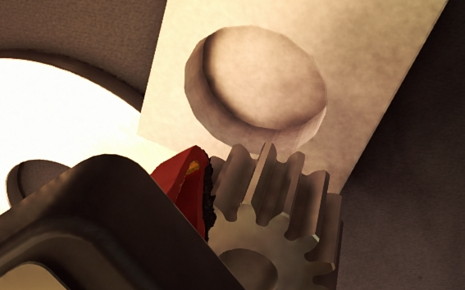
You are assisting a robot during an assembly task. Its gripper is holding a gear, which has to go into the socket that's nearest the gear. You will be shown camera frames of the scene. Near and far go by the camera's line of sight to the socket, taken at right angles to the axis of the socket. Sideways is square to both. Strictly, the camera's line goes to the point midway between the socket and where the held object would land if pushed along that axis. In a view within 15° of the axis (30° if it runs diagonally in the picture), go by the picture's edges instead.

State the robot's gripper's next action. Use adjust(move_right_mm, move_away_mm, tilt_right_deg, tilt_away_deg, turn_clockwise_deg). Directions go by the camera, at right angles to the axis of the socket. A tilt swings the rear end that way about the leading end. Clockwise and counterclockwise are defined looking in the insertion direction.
adjust(-17.3, -17.0, -2, 4, 0)
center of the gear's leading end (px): (267, 206)
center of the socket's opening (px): (253, 94)
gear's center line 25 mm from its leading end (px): (246, 272)
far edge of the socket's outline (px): (230, 147)
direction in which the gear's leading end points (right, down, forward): [0.17, -0.46, 0.87]
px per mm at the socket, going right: 3.4
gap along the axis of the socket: 22.0 mm
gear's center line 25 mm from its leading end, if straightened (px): (240, 275)
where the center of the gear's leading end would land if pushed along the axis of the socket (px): (285, 160)
